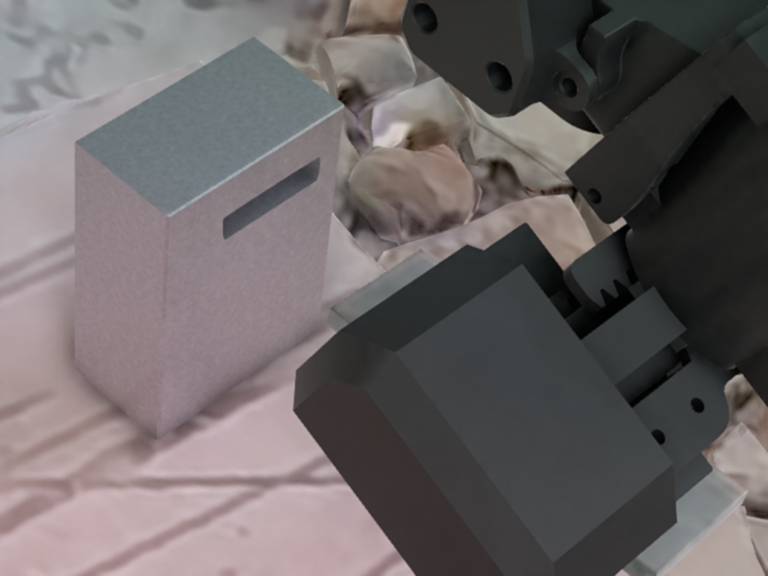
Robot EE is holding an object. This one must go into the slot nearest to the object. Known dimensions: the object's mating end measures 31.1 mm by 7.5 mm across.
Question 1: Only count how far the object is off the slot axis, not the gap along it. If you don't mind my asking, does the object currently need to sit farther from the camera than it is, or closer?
closer
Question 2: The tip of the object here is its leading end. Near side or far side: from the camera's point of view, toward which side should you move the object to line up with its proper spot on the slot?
Near side
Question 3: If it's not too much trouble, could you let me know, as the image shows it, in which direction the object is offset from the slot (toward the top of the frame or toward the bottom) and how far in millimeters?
Toward the bottom of the frame, 1.6 mm
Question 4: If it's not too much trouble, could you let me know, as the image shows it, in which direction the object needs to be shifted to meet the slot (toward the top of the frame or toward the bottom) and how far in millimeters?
Toward the top of the frame, 1.6 mm
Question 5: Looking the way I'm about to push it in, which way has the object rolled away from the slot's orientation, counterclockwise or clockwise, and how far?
Clockwise, 3°.
